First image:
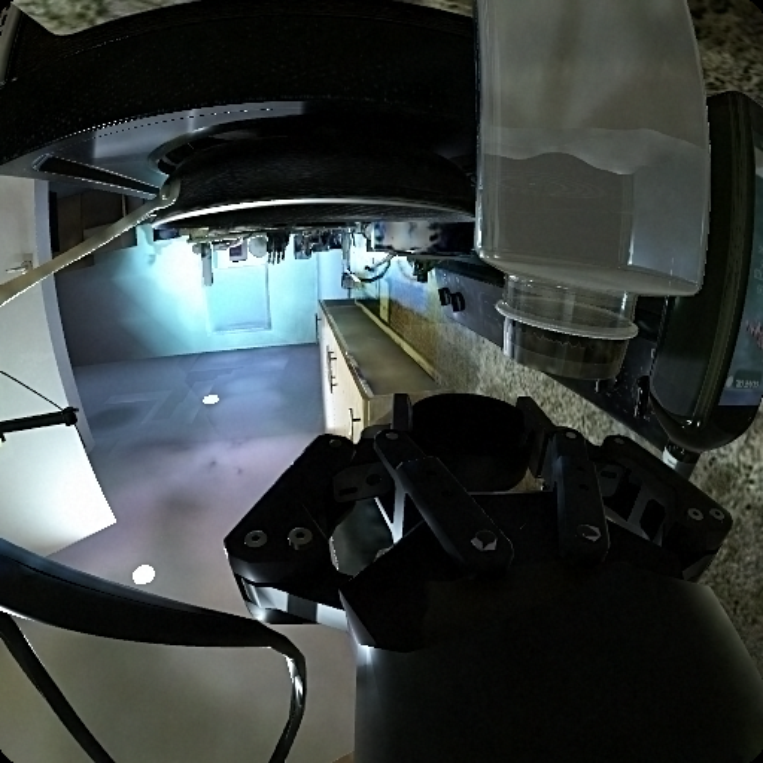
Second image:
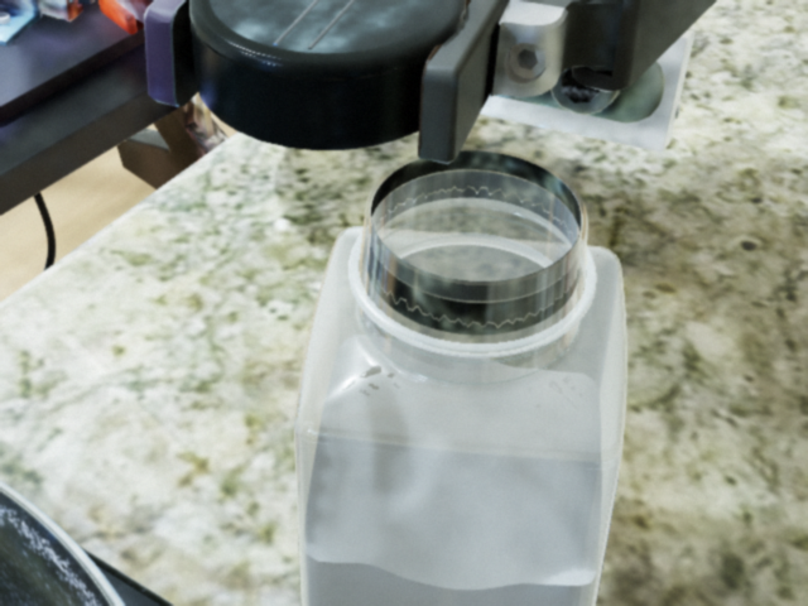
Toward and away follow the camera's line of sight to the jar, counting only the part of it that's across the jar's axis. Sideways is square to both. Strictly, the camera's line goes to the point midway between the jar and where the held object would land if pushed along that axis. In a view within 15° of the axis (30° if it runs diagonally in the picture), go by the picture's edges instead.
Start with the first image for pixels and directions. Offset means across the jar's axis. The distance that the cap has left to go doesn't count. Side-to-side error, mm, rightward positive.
-31 mm
